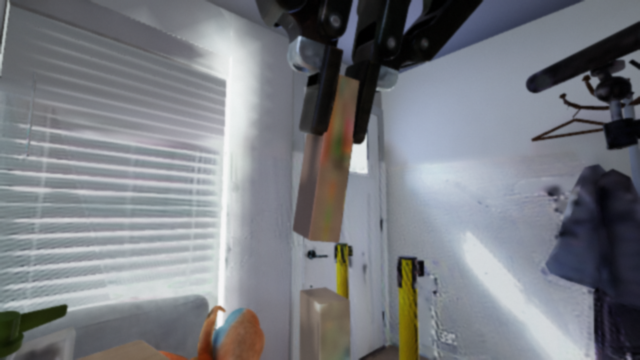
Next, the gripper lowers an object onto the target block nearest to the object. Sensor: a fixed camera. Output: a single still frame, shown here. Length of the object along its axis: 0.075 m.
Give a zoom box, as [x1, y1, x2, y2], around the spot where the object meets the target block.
[150, 80, 430, 360]
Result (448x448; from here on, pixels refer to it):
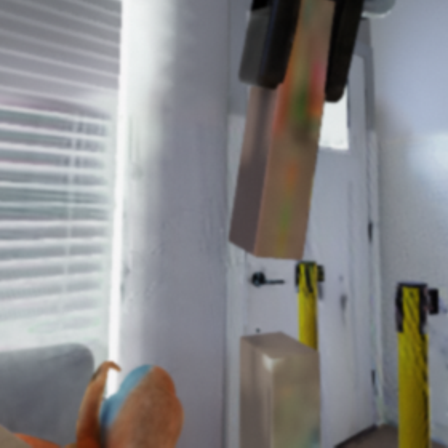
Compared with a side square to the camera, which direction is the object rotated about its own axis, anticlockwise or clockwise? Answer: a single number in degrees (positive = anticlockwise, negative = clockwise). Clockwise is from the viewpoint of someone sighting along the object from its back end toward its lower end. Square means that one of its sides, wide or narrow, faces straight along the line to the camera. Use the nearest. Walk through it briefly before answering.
Across its lower end, its midline runs from [239, 248] to [285, 252]
Square to the camera, that would run from [238, 246] to [287, 254]
So it's rolled about 23° anticlockwise
=> 23
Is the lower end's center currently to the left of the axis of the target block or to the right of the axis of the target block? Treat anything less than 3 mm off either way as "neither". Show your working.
Lower end at [262, 250], target block at [277, 343]
Gap along the axis ≈ 27.2 mm
Pushed straight on, it lands at [263, 344]
Its miss has a component of 14.2 px to the left
Scale that way ≈ 3.38 px/mm
Offset = 14.2 / 3.38 = 4.2 mm
=> left
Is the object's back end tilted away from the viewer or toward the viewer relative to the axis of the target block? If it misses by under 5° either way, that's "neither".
neither
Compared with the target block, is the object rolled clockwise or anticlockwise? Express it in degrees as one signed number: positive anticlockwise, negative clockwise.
-1
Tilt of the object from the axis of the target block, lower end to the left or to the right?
left
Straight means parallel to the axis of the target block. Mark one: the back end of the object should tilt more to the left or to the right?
left
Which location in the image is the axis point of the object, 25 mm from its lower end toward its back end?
[275, 168]
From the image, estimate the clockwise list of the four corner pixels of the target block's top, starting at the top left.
[238, 335], [281, 330], [321, 351], [271, 359]
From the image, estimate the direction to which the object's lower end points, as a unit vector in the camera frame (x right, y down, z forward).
[-0.15, 0.99, -0.05]
